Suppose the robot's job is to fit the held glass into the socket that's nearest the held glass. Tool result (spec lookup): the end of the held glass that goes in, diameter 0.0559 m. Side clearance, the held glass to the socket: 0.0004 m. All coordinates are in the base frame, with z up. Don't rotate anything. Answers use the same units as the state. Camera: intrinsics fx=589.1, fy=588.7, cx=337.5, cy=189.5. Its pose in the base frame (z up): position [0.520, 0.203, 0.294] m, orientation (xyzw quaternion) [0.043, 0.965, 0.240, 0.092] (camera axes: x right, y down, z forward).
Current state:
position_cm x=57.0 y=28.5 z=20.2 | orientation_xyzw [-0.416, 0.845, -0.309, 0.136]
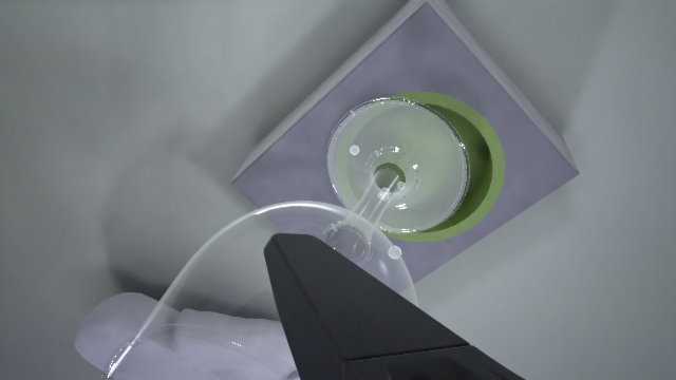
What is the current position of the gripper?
x=57.0 y=28.5 z=20.2
